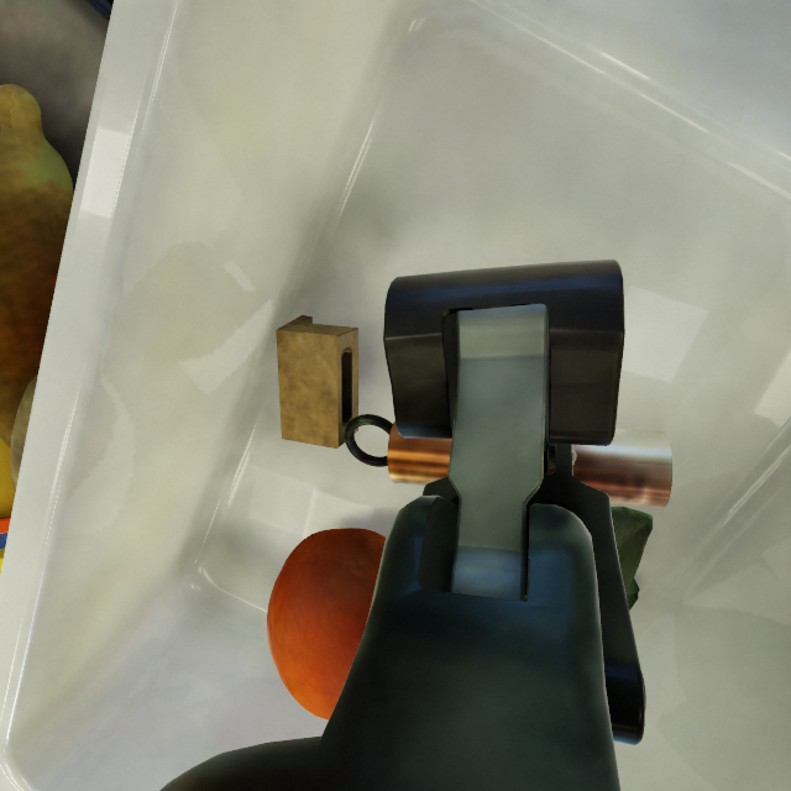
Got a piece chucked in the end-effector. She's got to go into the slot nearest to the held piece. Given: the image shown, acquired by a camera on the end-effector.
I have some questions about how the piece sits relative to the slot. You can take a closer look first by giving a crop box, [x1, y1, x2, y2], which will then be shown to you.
[260, 340, 550, 630]
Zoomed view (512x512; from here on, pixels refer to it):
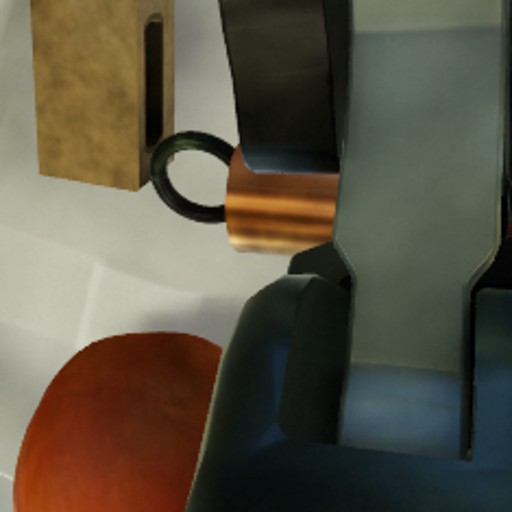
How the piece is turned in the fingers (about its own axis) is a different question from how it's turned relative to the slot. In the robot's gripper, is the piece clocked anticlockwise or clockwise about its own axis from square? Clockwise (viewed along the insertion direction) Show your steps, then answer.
Across its leading end, its midline runs from (145, 154) to (154, 195)
Square in the fingers, that would run from (147, 152) to (153, 197)
So it's rolled about 12° anticlockwise
=> Anticlockwise
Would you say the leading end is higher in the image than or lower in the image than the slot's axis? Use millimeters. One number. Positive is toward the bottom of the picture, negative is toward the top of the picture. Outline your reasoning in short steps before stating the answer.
Leading end at (150, 175), slot at (154, 84)
Gap along the axis ≈ 0.9 mm
Pushed straight in, it lands at (146, 174)
Its miss has a component of 90.6 px toward the bottom of the picture
Scale that way ≈ 4.54 px/mm
Offset = 90.6 / 4.54 = 20.0 mm
=> 20.0
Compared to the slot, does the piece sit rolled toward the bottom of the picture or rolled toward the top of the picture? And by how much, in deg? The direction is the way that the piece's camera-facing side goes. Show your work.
Across its leading end, its midline runs from (145, 154) to (154, 195)
Matched to the slot, that would run from (148, 151) to (152, 198)
So it's rolled about 15° toward the bottom of the picture
=> Down, 15 degrees
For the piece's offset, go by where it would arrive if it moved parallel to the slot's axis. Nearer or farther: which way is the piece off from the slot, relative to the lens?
Farther
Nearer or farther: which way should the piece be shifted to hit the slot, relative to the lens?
Nearer
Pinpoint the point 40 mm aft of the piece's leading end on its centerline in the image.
(327, 187)
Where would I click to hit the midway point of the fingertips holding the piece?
(462, 186)
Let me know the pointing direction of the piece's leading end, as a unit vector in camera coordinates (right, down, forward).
[-0.95, -0.03, 0.31]
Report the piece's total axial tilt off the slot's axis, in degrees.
5 degrees
